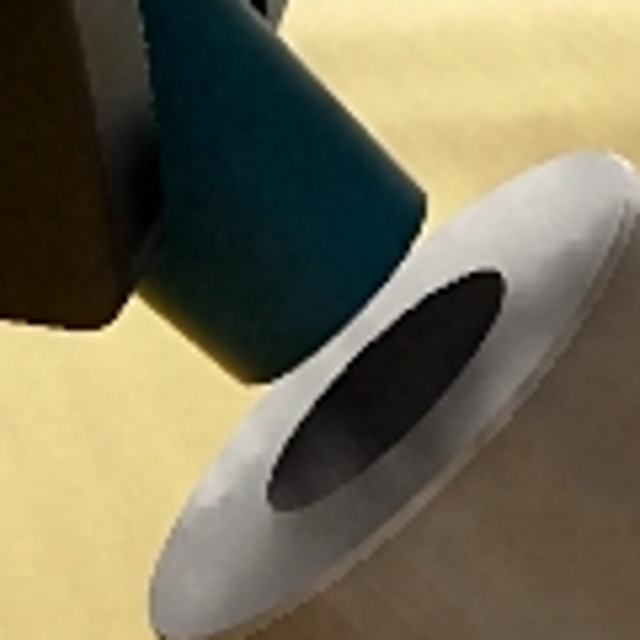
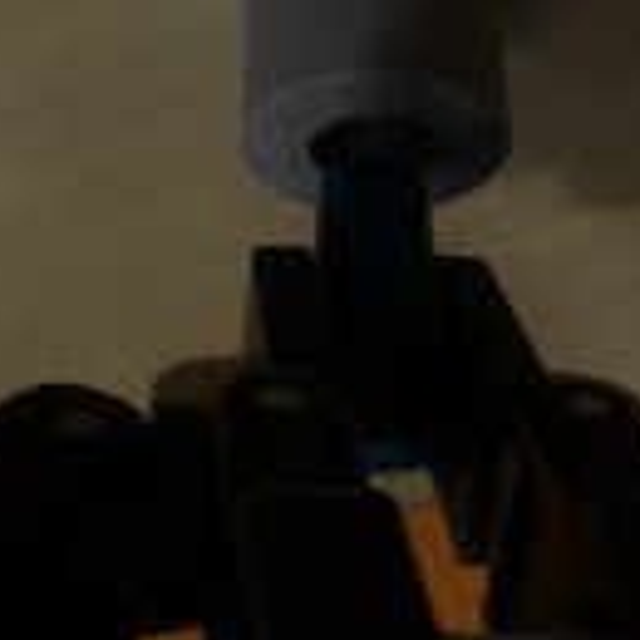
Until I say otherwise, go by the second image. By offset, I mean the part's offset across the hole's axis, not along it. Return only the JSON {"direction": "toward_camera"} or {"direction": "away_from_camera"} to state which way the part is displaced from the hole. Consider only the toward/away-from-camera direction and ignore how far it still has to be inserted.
{"direction": "toward_camera"}
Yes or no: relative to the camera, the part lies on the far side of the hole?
No
